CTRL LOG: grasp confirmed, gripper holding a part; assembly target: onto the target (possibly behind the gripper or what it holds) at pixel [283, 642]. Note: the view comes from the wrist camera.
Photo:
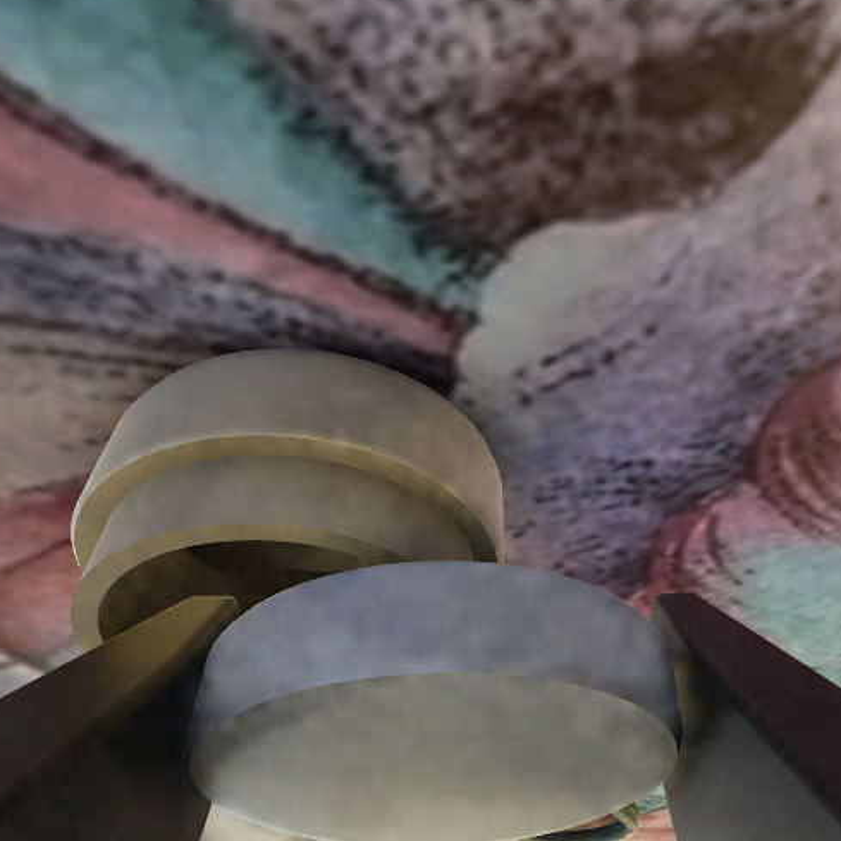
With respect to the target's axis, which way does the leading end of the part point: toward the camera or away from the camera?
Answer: toward

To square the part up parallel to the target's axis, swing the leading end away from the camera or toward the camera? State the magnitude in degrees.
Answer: 3° away

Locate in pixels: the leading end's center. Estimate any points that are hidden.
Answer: (448, 680)

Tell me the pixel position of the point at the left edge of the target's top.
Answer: (71, 630)

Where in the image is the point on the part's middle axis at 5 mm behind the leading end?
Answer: (445, 738)

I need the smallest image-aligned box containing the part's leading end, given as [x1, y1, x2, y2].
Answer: [207, 557, 669, 761]

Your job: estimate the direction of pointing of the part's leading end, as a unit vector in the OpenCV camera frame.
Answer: [-0.07, -0.72, 0.69]

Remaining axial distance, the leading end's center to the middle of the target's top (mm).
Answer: 3.6 mm

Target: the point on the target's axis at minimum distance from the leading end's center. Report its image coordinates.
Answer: (275, 681)

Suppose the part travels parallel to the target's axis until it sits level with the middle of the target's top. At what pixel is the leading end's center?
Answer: (450, 642)
